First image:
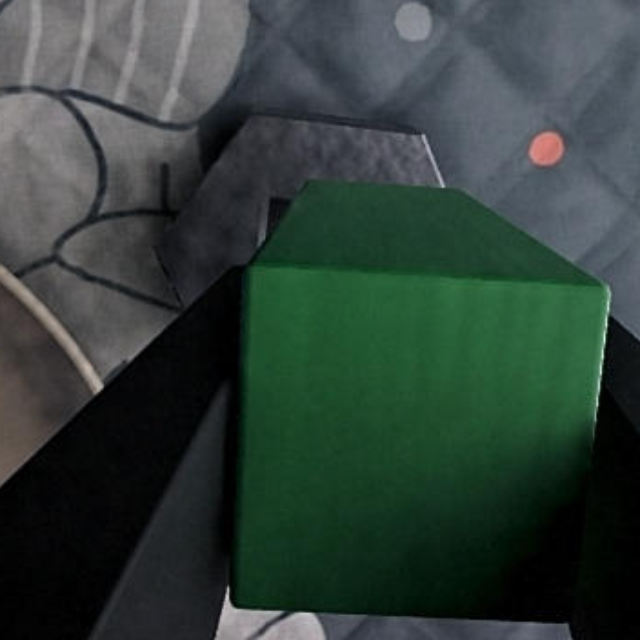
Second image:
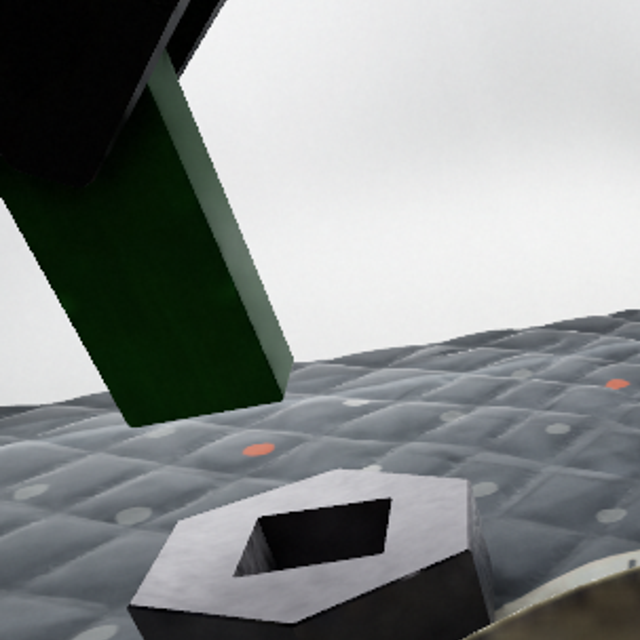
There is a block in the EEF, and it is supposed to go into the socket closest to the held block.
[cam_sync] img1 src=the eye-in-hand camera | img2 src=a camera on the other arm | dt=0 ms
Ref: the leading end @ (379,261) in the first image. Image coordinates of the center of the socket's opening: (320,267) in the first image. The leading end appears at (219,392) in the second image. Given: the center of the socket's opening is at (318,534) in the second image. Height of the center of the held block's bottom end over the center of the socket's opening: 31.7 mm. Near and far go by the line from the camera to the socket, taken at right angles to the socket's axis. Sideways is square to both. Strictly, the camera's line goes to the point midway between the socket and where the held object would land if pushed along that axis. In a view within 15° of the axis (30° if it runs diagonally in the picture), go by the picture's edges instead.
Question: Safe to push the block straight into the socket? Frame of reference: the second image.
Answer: Not yet. Tilt the block's back end 3.1° right, pivoting on its leading end. Twist it 3.5° clockwise, as seen from its back end. Move the block 8.0 mm right and 13.0 mm closer to the camera. Then slide it straight in.

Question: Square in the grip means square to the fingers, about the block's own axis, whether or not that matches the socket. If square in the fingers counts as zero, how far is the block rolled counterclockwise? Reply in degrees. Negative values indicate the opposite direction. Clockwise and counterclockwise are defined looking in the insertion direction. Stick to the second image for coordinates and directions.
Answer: -0.6

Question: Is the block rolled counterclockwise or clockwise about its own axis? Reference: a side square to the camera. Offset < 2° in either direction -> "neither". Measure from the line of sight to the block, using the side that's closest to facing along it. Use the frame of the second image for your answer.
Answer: Clockwise
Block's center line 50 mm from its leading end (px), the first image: (399,367)
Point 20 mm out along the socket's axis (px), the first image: (317,295)
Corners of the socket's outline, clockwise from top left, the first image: (262,195), (392,211), (375,335), (249,322)
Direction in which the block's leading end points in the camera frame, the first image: [-0.02, -0.13, 0.99]
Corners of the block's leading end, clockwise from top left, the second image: (157,384), (295,360), (285,402), (128,430)
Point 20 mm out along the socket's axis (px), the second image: (288,454)
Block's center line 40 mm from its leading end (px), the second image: (122,192)
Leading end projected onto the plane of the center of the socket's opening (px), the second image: (271,522)
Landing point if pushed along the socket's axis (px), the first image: (371,224)
